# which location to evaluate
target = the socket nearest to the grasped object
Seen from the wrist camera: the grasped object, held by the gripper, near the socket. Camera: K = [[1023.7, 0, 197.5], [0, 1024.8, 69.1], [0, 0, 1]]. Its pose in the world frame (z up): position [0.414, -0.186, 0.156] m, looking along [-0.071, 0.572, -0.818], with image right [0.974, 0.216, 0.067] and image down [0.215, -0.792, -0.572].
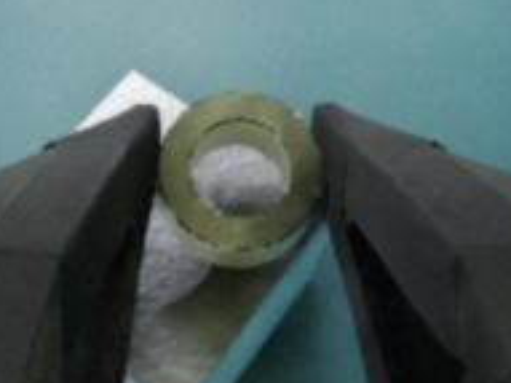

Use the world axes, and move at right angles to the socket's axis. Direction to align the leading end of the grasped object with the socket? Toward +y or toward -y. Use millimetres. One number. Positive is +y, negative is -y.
-8.0

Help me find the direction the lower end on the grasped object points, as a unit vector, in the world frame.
[0.00, 0.21, -0.98]
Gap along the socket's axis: 5.7 mm

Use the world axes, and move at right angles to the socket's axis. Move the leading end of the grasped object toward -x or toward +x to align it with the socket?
-x

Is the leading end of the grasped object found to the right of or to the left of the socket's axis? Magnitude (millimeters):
Right, 15.2 mm

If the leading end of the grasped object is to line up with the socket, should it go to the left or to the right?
Left
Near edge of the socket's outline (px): (124, 309)

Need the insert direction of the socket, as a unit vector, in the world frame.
[0.00, 0.00, -1.00]
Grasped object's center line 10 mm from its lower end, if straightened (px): (242, 159)

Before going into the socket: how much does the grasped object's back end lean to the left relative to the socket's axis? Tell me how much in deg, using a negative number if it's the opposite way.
2
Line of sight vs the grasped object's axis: 17°
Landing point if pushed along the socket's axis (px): (233, 207)
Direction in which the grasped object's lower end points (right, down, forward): [-0.02, 0.39, 0.92]

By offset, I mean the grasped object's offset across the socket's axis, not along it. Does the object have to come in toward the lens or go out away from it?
in

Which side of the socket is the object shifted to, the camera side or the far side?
The far side, 6.3 mm.
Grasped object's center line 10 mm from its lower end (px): (239, 171)
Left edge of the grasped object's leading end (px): (159, 181)
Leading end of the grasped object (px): (236, 190)
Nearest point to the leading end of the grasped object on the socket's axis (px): (137, 213)

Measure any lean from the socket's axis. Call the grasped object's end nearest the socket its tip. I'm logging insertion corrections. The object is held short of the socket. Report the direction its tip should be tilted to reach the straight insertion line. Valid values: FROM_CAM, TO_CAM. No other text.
TO_CAM

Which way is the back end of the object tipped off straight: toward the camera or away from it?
The back end is tipped toward the camera.
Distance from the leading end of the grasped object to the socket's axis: 16.5 mm
